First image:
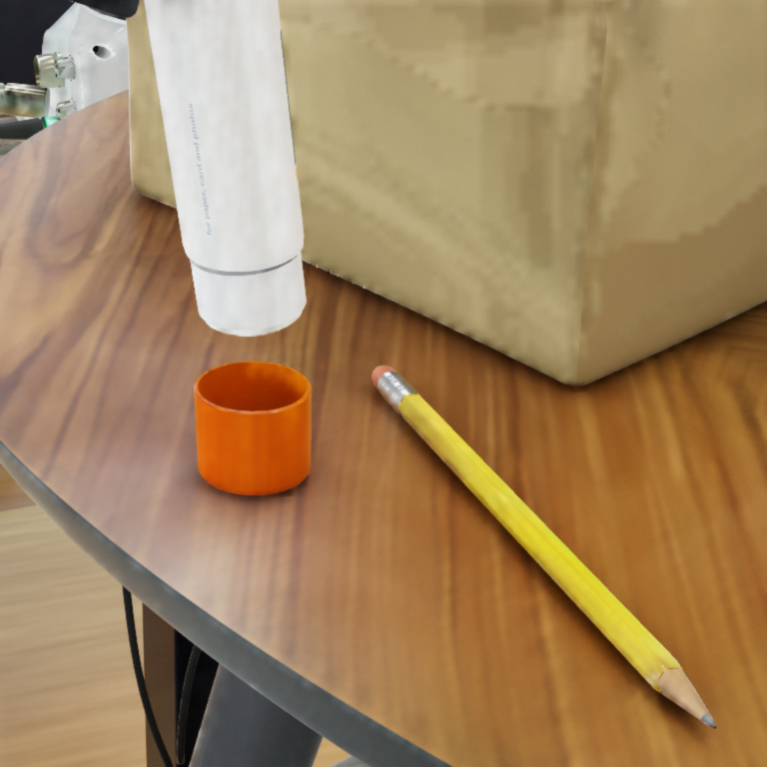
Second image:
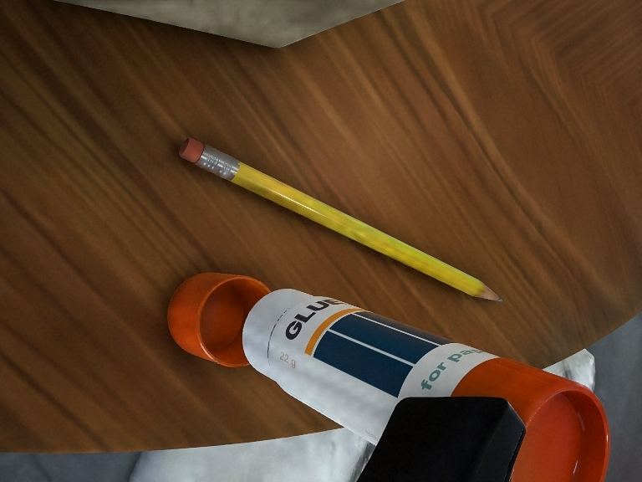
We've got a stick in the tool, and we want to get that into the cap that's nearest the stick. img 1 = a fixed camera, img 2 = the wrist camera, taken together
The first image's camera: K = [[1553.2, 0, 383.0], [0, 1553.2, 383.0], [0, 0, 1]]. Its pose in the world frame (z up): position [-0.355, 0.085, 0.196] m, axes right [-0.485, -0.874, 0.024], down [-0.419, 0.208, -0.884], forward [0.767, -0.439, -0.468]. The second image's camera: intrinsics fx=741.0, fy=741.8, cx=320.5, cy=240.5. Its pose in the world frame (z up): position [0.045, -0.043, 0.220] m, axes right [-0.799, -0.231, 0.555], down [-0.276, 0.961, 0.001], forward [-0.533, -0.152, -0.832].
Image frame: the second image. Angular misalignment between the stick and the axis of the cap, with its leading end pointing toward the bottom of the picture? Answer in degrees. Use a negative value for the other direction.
-6

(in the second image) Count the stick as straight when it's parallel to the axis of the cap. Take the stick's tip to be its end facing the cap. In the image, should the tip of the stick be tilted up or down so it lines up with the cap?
down

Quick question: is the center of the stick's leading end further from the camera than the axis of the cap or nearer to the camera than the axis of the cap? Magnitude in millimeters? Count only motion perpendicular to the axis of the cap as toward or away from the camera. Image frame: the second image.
further, 2.0 mm
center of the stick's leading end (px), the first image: (253, 315)
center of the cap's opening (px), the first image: (252, 386)
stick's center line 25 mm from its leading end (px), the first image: (241, 215)
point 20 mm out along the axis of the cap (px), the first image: (251, 309)
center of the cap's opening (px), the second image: (239, 321)
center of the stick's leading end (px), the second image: (277, 330)
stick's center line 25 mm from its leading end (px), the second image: (326, 350)
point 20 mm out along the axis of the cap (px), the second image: (272, 327)
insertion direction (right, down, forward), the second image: [-0.55, 0.00, 0.83]
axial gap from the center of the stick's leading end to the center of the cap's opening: 19.6 mm
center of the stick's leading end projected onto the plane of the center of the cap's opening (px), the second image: (244, 323)
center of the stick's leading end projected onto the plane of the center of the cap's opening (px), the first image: (254, 390)
